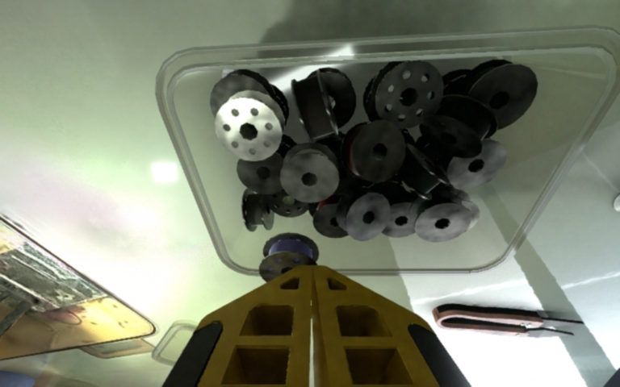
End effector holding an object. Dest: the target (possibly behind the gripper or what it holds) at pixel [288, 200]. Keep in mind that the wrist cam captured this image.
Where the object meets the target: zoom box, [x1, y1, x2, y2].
[200, 160, 340, 300]
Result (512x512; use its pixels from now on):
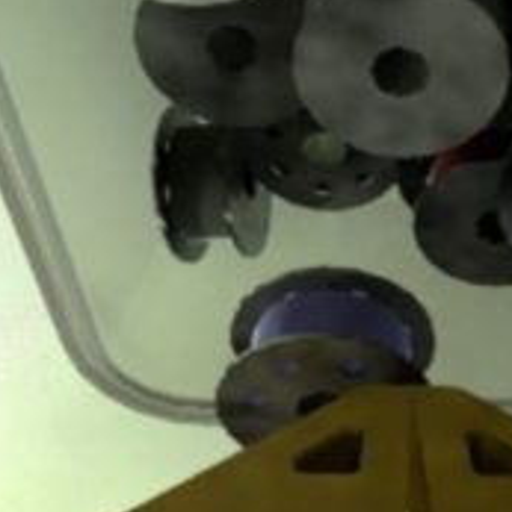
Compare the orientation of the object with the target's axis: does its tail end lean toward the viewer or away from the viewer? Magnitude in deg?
0 degrees
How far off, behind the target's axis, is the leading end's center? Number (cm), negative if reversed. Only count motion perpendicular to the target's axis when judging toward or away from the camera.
0.04
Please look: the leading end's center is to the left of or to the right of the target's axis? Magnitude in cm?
0.40 cm right
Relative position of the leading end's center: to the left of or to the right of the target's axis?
Right
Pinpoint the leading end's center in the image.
(333, 338)
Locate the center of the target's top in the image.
(324, 150)
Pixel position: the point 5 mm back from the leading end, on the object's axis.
(329, 378)
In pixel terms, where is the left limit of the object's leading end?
(230, 326)
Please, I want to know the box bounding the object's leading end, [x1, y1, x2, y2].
[231, 266, 435, 402]
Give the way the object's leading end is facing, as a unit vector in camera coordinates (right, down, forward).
[0.02, -0.59, 0.80]
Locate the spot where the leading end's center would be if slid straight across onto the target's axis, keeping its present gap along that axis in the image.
(294, 331)
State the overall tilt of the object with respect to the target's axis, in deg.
1
